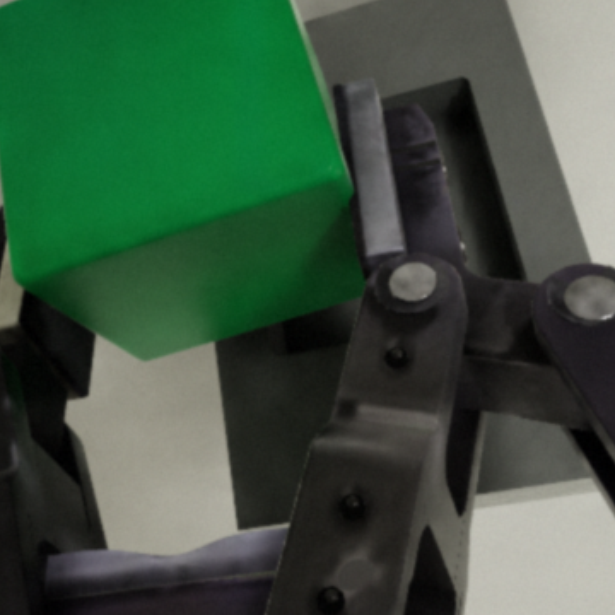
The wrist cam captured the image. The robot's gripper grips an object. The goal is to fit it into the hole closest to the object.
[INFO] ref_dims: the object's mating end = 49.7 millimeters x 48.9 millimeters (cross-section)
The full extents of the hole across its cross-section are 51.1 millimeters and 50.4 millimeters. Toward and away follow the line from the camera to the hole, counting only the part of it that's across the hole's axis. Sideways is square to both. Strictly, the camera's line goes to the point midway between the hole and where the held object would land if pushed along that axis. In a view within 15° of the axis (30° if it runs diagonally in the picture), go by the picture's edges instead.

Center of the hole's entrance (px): (372, 213)
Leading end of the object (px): (233, 211)
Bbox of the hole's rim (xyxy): [238, 74, 534, 358]
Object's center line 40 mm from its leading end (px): (160, 113)
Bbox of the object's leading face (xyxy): [100, 65, 394, 367]
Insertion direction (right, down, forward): [0.35, 0.37, 0.86]
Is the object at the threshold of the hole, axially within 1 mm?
No
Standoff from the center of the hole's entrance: 17 mm
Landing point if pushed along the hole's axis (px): (257, 241)
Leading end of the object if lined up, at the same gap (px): (356, 178)
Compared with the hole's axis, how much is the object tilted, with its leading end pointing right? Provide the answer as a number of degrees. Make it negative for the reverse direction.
-0.9
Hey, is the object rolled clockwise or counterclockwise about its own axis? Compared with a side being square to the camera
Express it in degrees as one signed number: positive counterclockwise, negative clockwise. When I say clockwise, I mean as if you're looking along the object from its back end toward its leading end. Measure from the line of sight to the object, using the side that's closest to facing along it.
-20.2
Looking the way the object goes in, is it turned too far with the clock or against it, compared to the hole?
Against it
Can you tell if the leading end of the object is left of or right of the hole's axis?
Left
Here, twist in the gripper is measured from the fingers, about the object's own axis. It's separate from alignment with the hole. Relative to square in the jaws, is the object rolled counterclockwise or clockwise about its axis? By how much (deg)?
Counterclockwise, 6.8°
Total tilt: 1.0°
